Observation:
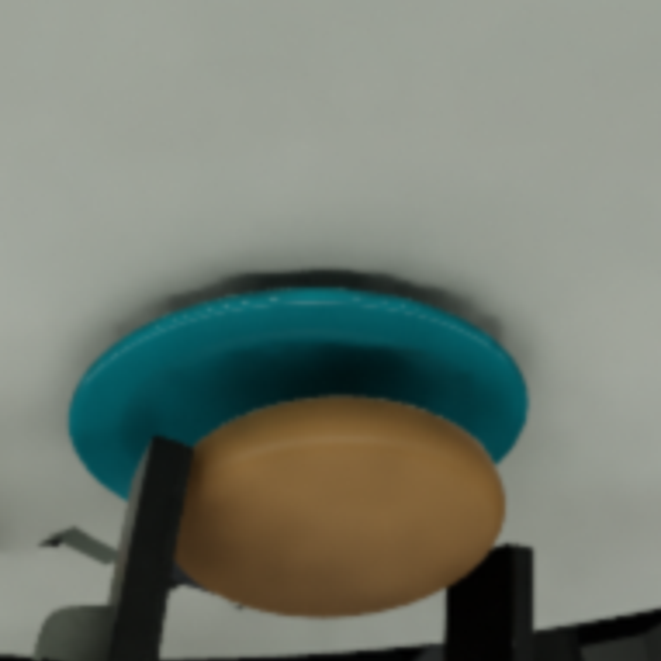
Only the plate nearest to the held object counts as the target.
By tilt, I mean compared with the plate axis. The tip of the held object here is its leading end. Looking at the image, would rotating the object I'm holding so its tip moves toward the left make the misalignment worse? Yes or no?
No
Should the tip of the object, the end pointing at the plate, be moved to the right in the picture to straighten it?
No
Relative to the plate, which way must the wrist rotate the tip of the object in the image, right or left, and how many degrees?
Left, 1.5 degrees
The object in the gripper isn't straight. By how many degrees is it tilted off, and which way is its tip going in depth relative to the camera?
11.5°, tip away from the camera
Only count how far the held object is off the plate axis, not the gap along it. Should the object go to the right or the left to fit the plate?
It should go to the left.
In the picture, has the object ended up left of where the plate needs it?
No
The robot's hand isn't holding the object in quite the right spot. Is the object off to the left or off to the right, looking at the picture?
It's off to the right.
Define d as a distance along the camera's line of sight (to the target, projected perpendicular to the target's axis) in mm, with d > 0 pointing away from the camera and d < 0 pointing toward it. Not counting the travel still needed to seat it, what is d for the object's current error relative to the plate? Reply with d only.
-7
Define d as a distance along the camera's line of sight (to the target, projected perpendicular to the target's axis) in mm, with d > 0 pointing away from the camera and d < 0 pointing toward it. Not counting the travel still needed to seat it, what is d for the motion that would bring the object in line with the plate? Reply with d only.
7
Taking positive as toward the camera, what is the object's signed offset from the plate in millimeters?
+7 mm
